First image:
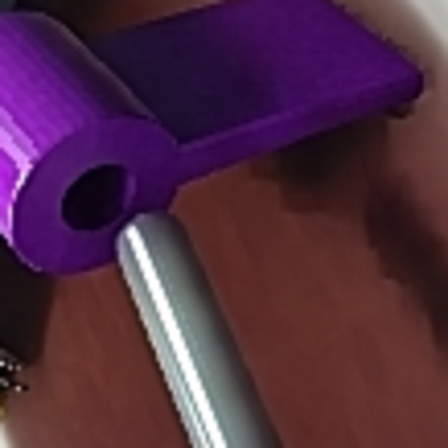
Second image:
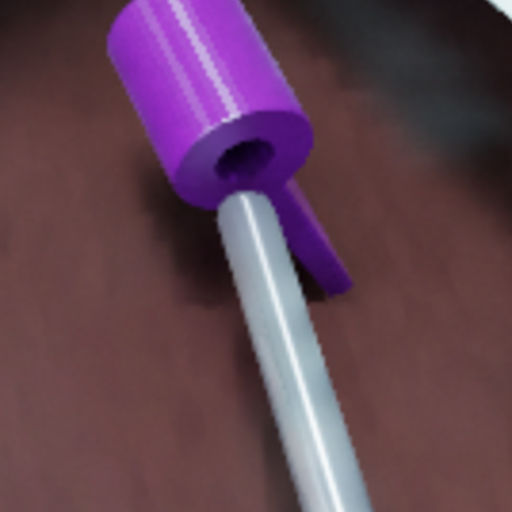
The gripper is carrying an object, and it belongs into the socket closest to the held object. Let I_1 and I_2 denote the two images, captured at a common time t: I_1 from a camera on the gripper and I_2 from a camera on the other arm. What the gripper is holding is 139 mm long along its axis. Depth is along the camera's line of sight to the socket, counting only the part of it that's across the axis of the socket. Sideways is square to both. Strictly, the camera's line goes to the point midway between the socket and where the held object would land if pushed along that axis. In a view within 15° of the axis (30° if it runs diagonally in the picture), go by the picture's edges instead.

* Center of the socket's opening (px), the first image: [98, 198]
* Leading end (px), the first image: [146, 227]
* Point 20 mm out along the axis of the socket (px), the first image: [171, 286]
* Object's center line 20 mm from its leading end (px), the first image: [193, 338]
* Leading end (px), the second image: [242, 204]
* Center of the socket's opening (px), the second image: [244, 160]
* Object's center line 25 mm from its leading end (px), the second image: [275, 310]
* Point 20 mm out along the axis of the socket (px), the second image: [291, 248]
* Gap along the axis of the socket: 4.4 mm
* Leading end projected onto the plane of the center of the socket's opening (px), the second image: [232, 185]
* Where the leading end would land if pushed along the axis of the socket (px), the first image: [131, 209]
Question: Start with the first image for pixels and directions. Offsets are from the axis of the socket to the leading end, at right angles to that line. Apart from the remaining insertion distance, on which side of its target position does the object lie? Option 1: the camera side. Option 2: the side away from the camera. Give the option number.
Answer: 2
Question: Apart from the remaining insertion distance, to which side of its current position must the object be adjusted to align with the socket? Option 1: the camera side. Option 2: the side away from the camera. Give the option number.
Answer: 1
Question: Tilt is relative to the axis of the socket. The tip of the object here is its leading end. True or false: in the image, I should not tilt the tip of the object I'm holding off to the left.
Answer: False
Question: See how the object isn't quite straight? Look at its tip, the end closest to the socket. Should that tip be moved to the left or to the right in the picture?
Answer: Left
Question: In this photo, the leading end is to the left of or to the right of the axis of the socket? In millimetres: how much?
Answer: Right, 2.4 mm
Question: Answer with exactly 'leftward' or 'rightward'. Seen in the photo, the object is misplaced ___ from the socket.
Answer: rightward
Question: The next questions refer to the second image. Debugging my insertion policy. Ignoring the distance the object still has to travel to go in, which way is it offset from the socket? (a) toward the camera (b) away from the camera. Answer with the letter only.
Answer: b
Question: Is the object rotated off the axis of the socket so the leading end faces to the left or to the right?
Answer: Right
